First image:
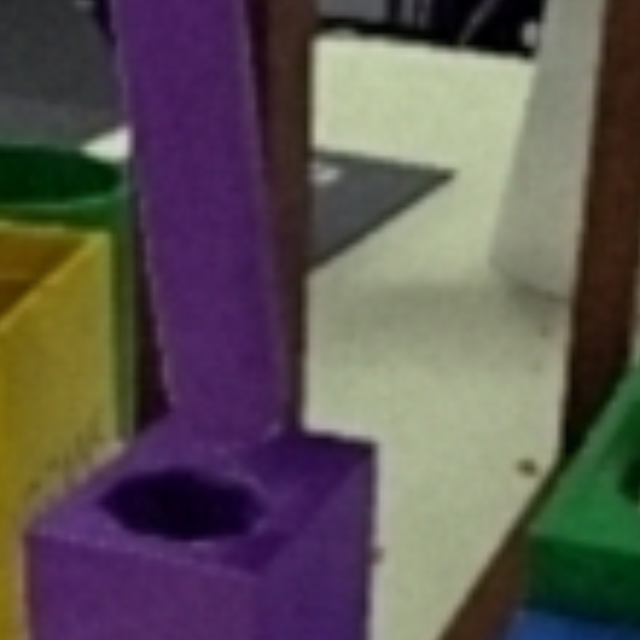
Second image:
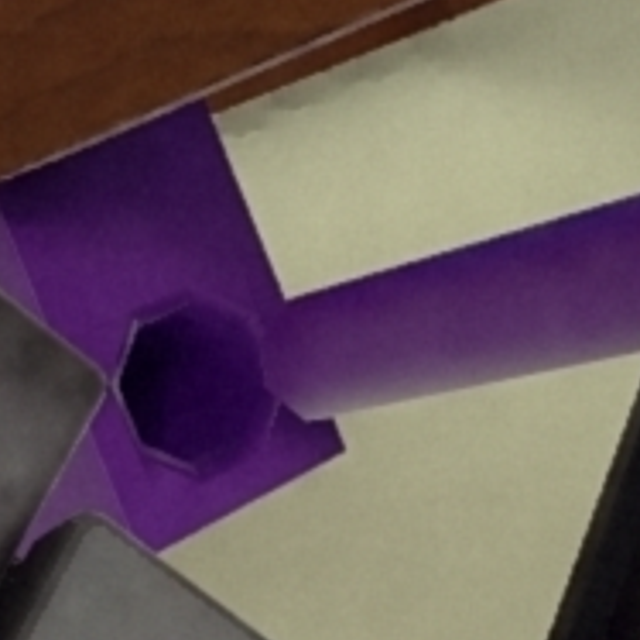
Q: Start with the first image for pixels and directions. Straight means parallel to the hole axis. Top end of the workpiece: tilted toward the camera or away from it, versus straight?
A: Away

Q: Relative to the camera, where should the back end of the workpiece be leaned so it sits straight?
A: Toward the camera

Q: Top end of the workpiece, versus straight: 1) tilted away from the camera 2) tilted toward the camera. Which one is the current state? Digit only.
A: 1

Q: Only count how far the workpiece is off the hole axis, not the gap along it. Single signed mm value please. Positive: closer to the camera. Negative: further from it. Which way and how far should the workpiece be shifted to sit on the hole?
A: -2.9

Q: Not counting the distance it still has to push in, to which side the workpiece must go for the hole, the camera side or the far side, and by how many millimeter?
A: To the far side, 2.9 mm.

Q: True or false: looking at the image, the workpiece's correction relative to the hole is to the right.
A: False

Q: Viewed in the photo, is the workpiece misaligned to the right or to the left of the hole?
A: Right

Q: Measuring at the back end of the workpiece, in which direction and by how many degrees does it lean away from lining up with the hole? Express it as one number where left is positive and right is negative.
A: +7°
